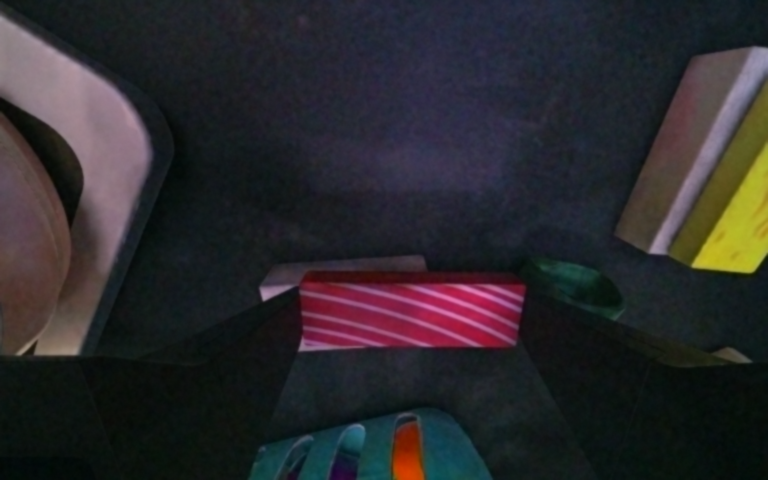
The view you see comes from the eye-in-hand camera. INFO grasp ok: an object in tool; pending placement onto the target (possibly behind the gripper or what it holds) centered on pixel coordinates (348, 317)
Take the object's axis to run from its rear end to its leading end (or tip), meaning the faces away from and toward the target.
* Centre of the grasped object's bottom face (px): (409, 301)
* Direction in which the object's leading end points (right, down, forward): [-0.01, -0.31, 0.95]
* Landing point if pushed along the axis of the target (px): (406, 283)
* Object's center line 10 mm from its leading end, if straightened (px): (411, 318)
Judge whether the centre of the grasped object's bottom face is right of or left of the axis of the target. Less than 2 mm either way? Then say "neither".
Right
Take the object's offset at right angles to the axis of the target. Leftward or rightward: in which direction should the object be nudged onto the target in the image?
Leftward
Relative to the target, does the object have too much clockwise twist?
Yes.
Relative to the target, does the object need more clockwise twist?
No.
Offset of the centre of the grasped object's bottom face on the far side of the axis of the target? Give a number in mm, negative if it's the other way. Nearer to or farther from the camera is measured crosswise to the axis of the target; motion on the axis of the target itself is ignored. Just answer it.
-17.5
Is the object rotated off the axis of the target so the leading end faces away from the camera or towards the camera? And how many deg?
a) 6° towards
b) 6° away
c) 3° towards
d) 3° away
b
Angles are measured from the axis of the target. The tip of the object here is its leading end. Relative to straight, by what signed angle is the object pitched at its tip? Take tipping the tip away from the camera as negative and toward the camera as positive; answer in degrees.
-6°
